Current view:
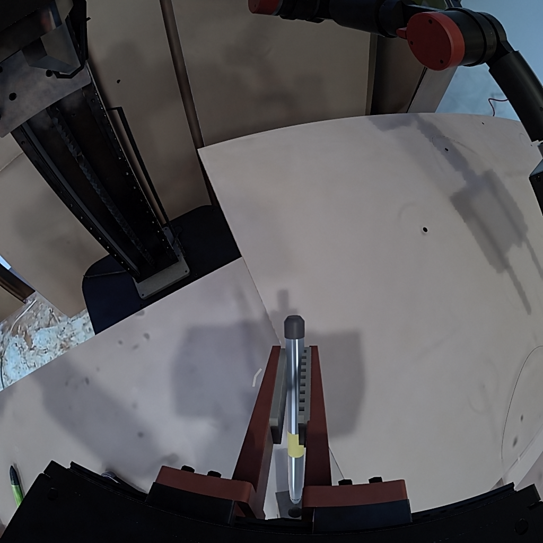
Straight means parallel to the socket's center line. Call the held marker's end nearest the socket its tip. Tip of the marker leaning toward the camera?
Yes
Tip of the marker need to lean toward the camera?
No
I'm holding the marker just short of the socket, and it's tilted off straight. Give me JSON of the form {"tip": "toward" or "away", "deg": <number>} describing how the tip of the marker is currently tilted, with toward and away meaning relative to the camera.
{"tip": "toward", "deg": 3}
